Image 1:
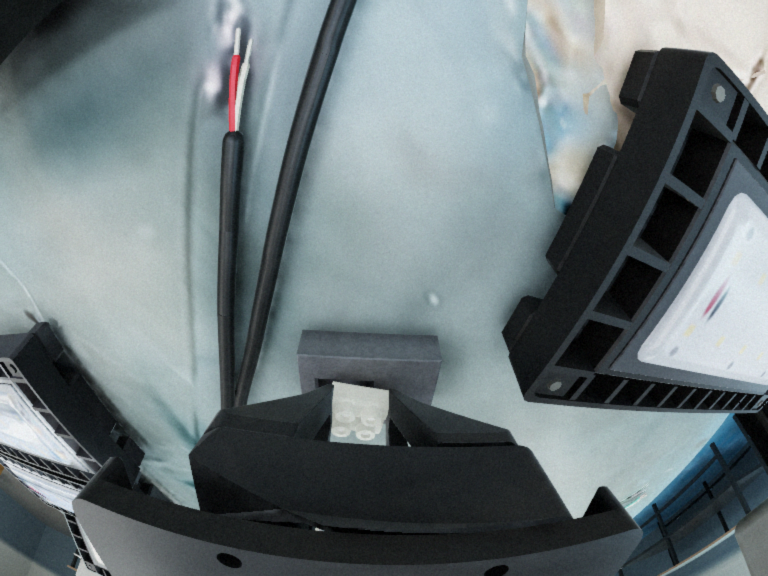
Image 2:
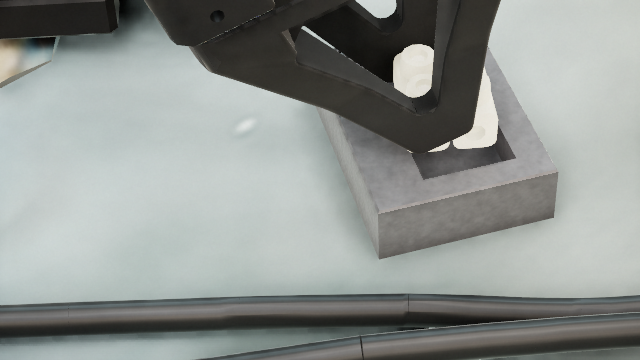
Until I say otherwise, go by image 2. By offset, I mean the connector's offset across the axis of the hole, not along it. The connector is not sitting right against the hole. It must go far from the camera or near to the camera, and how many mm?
Near to the camera, by 5 mm.
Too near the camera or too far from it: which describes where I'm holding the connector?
Too far from it.
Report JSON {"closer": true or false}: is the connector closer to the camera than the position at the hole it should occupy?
{"closer": false}
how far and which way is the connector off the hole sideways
2 mm left
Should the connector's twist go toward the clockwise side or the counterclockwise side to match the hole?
counterclockwise
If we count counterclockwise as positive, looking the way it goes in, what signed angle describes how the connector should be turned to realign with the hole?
10°
